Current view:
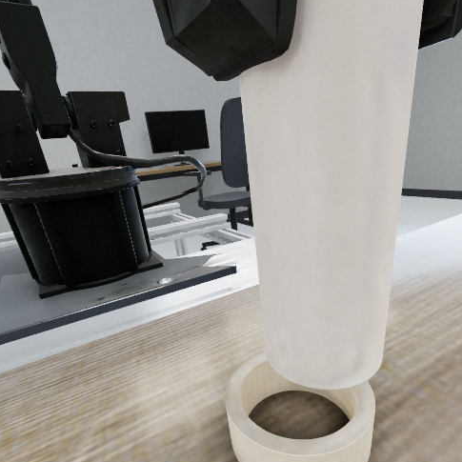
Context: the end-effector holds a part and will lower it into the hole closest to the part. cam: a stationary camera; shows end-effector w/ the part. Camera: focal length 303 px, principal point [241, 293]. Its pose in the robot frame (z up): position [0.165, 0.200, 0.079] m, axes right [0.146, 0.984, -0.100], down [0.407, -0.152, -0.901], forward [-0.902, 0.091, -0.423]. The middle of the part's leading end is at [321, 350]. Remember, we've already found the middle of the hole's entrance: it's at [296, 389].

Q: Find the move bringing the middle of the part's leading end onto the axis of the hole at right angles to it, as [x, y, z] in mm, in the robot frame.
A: [-0.6, -6.8, 0.0]

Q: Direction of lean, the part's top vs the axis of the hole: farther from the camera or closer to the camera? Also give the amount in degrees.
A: 1.3 degrees closer

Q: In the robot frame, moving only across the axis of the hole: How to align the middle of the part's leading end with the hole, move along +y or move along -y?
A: -y

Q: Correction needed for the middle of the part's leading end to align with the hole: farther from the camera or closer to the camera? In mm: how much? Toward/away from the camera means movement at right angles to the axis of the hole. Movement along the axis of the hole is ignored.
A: 1.8 mm closer

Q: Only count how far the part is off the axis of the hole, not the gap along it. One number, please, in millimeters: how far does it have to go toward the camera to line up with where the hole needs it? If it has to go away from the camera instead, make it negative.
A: +1.8 mm

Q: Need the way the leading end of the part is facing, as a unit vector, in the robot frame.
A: [-0.02, 0.02, -1.00]

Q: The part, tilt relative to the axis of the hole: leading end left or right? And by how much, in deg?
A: 0.6 degrees right

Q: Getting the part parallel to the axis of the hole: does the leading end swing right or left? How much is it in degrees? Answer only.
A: 0.6 degrees left

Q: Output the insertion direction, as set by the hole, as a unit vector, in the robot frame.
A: [0.00, 0.00, -1.00]

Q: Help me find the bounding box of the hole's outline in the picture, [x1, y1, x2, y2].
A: [240, 354, 357, 438]

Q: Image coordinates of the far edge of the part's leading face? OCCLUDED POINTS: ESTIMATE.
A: [319, 320]

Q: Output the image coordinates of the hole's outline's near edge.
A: [294, 438]

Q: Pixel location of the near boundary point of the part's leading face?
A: [324, 390]

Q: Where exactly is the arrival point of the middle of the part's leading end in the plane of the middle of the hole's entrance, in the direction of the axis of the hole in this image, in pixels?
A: [320, 386]
